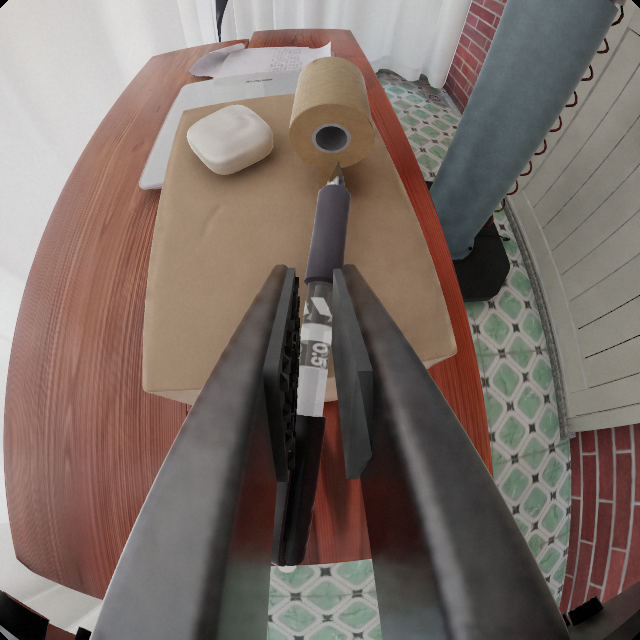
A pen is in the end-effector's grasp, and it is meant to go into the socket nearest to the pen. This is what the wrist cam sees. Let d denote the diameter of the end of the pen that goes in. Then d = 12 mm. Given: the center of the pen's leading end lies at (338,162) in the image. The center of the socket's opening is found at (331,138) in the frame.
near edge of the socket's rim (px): (331,126)
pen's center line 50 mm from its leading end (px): (323,277)
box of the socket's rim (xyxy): [315, 126, 347, 150]
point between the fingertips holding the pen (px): (315,308)
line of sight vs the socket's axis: 36°
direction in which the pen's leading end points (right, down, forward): [0.12, -0.96, 0.24]
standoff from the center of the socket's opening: 1.4 cm
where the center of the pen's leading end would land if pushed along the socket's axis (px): (338,142)
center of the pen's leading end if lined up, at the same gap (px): (331,158)
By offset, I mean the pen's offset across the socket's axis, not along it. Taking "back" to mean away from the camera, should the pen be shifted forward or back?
forward
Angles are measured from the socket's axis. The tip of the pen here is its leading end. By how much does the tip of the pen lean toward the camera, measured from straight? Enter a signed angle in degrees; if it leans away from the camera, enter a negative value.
6°
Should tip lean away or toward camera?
away
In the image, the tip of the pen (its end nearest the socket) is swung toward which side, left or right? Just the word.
right
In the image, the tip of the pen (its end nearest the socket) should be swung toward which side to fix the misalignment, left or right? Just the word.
left
